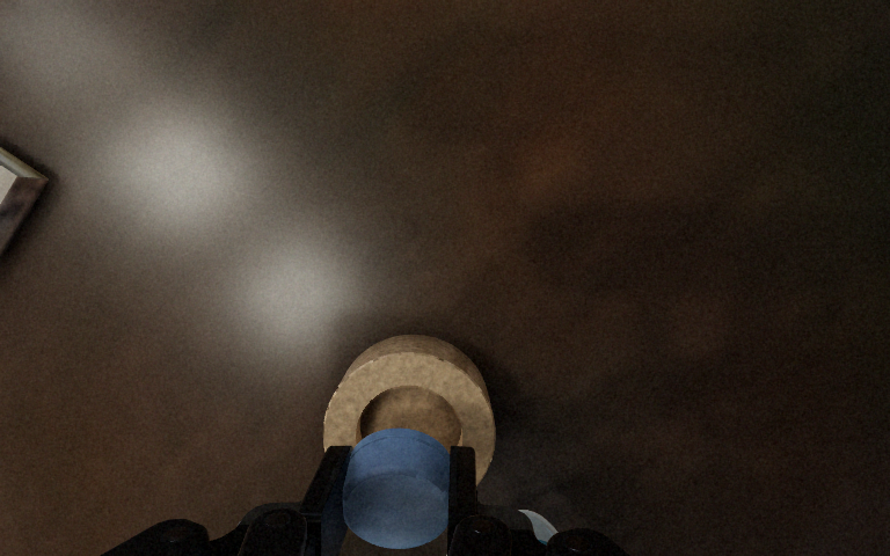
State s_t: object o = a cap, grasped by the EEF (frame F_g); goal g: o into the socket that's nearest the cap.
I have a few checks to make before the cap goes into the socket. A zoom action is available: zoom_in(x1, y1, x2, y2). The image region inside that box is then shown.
zoom_in(260, 266, 550, 556)
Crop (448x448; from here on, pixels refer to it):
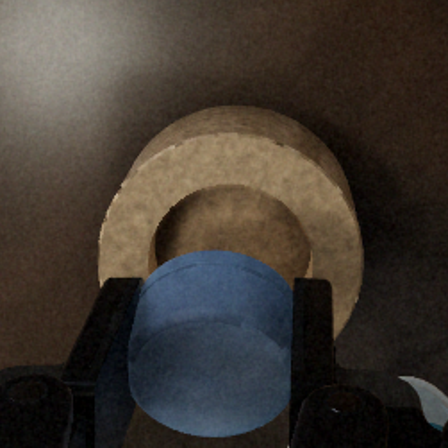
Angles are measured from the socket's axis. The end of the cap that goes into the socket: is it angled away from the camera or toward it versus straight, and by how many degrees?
Toward the camera, 17.1°
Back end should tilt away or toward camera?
toward
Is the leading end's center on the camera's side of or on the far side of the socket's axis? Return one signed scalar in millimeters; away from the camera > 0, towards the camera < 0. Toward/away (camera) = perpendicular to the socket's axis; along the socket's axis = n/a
-1.9
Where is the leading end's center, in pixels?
(217, 313)
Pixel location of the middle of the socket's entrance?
(230, 263)
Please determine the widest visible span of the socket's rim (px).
165
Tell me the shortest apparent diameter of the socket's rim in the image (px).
156
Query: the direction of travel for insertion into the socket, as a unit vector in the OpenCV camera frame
[0.00, -0.14, 0.99]
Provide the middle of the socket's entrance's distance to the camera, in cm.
19.5 cm
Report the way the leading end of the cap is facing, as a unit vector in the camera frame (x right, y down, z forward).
[0.02, -0.42, 0.91]
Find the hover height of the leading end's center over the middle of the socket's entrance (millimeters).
26.4
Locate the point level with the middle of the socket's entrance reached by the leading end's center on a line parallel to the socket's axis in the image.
(227, 255)
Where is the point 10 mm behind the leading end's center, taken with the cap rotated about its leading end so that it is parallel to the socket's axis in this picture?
(213, 340)
